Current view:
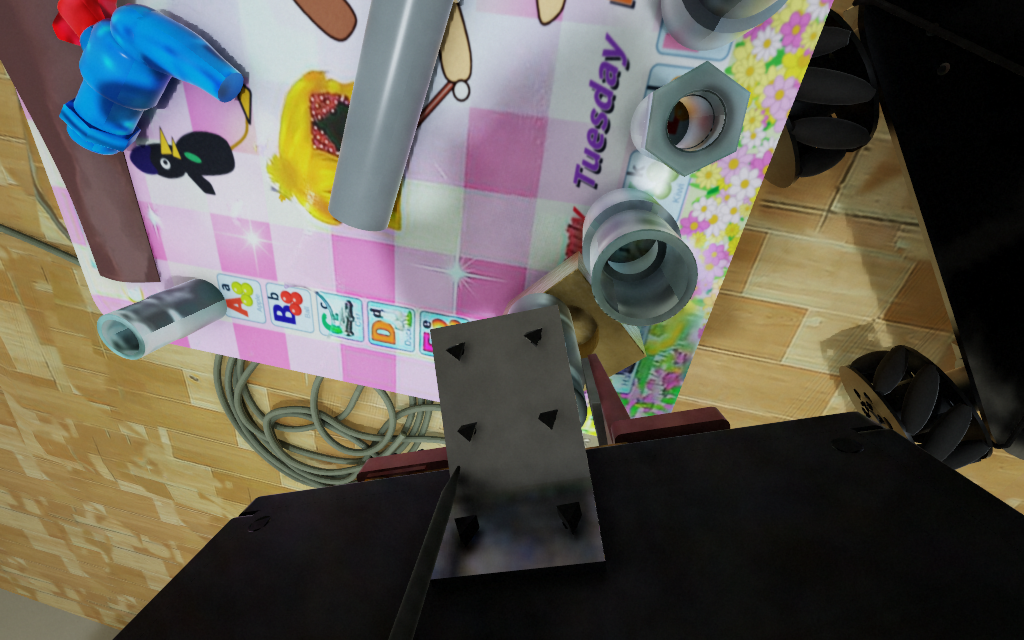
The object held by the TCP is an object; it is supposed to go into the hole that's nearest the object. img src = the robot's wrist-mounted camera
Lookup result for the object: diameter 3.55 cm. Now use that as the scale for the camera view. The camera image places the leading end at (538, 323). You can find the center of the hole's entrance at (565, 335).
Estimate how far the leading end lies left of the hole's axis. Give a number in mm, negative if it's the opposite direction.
+15.4
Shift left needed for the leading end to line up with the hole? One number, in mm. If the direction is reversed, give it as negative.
-15.4
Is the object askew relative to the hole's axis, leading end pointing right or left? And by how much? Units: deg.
8.1° left
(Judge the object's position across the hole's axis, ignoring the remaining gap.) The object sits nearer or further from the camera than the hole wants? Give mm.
Nearer, 6.2 mm.
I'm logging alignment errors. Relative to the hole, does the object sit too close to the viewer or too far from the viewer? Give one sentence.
It sits too close to the viewer.
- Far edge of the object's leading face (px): (534, 350)
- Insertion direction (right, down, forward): [0.16, -0.42, 0.89]
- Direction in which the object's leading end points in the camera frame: [0.03, -0.46, 0.89]
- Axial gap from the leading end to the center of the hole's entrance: 3.1 mm
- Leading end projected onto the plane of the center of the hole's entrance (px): (539, 320)
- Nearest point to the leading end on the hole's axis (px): (565, 337)
